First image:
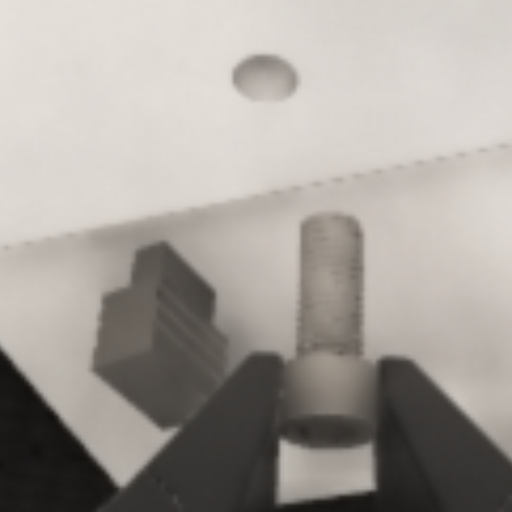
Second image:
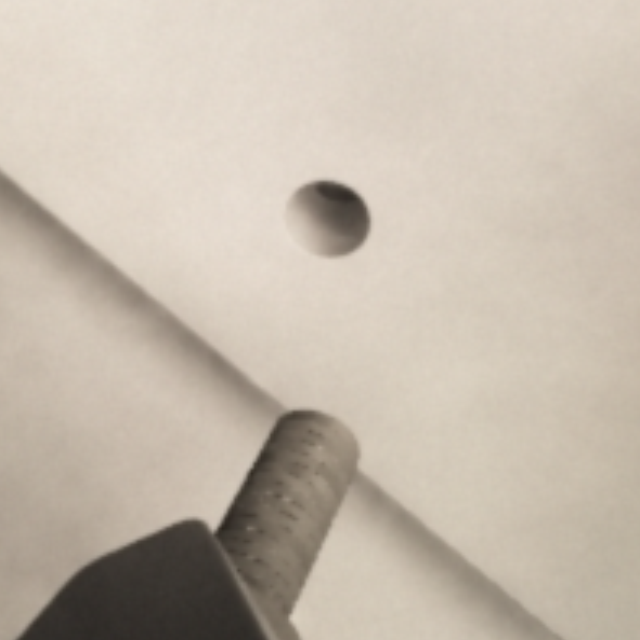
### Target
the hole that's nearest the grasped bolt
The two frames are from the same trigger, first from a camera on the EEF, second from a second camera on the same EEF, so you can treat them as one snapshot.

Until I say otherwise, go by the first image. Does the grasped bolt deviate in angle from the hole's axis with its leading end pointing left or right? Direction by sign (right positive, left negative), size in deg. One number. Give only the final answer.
-1
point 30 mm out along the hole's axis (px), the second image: (274, 382)
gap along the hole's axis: 25.2 mm
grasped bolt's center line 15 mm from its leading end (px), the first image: (330, 333)
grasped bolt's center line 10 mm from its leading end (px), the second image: (276, 525)
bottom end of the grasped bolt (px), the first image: (331, 227)

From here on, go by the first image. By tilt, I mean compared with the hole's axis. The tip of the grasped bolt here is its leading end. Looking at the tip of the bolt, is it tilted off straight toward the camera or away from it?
Toward

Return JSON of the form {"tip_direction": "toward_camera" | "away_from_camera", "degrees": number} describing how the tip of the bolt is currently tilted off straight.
{"tip_direction": "toward_camera", "degrees": 13}
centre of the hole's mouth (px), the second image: (326, 220)

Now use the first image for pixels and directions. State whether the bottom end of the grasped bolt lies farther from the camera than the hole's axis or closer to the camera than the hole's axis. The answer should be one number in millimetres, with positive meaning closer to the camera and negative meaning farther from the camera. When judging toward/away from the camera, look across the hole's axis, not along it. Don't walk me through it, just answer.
-1.9

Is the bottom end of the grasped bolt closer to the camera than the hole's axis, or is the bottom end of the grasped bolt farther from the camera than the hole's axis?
farther

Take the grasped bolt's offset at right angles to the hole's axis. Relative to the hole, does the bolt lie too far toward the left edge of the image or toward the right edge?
It lies too far toward the right edge.

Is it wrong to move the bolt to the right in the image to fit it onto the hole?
Yes
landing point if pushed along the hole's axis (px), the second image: (351, 300)
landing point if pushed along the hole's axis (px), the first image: (335, 94)
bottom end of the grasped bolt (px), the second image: (317, 443)
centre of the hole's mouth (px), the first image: (265, 80)

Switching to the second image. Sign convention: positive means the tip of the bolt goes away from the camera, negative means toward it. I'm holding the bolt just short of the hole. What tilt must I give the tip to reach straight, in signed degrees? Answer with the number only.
9

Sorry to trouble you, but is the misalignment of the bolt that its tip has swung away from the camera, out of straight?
No
